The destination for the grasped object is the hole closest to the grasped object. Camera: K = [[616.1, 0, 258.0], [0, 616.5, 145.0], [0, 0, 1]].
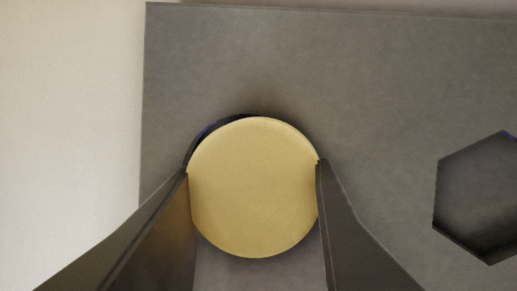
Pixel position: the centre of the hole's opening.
(246, 180)

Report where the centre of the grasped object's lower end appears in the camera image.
(258, 180)

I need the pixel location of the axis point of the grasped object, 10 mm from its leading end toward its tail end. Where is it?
(254, 187)

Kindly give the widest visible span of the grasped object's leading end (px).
129 px

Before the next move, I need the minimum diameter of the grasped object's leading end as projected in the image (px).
126 px

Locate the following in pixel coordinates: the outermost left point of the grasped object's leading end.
(195, 179)

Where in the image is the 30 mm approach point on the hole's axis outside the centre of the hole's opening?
(226, 203)

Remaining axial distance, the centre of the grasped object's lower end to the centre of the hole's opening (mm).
Unclear from nearly end-on: probably 0 to 8 mm. A side view would help.

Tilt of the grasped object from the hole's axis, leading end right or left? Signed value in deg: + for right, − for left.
0

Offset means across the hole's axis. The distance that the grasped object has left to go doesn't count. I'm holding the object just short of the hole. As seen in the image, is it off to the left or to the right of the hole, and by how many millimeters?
To the right, 3.3 mm

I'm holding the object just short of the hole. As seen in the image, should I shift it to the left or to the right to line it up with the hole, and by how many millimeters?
To the left, 3.3 mm

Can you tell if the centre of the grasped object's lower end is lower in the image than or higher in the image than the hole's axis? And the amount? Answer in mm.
higher, 0.1 mm

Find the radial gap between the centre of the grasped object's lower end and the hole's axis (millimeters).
3.3 mm
